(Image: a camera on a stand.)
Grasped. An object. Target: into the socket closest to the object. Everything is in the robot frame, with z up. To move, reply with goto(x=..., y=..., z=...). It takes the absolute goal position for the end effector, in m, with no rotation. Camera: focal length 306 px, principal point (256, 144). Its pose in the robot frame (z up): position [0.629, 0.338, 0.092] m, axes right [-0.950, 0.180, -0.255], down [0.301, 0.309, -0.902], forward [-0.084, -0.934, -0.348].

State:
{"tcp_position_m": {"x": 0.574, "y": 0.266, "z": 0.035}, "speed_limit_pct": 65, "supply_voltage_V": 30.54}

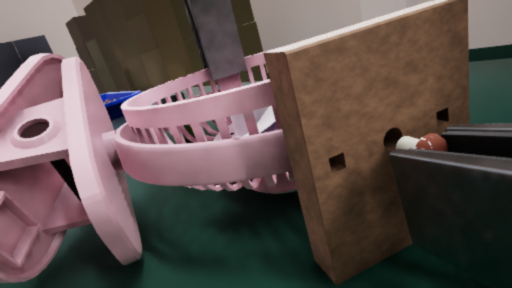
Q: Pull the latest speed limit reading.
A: 65%

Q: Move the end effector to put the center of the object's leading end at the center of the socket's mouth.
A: goto(x=0.575, y=0.262, z=0.037)
